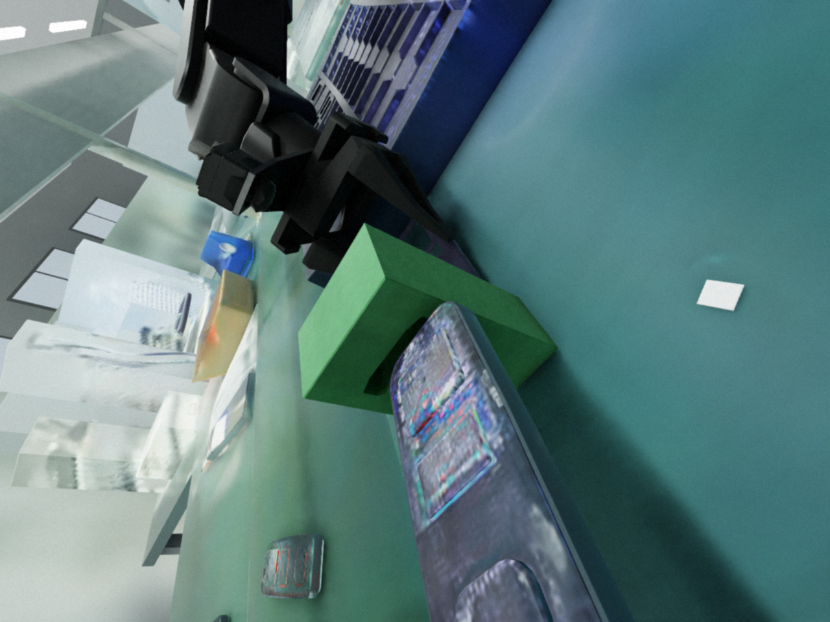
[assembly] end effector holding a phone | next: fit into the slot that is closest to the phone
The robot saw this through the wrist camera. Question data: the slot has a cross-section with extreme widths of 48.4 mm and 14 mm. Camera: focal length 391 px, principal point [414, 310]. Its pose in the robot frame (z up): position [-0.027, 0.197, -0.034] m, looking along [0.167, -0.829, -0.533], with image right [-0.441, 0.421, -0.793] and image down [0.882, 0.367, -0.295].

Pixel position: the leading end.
[424, 337]
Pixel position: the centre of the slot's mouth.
[400, 359]
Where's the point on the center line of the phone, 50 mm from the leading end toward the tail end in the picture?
[459, 444]
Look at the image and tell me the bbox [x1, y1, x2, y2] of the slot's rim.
[364, 317, 438, 396]
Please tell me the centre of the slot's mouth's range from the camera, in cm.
17.3 cm
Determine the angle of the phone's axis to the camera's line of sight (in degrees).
41°
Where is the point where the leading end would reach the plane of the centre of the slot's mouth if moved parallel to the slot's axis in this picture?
[419, 324]
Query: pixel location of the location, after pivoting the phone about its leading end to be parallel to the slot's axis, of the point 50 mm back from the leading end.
[471, 447]
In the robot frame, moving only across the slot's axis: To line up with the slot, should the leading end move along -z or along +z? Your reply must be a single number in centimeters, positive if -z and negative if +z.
0.33
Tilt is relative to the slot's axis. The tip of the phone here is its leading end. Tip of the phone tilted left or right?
Right
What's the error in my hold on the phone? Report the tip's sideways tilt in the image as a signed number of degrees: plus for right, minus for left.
4°
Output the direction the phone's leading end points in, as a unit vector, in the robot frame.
[-0.30, -0.95, -0.11]
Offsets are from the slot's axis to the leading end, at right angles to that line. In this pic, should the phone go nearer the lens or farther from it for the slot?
Farther
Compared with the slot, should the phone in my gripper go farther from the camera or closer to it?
It should go farther from the camera.
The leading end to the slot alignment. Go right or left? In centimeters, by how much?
left, 1.28 cm
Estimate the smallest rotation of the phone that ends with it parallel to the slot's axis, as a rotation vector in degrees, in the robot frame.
[-6, 2, 0]
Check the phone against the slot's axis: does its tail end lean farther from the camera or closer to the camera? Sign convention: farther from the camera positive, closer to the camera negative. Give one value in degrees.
-5
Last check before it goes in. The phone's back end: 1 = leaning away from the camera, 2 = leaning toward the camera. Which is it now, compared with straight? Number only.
2
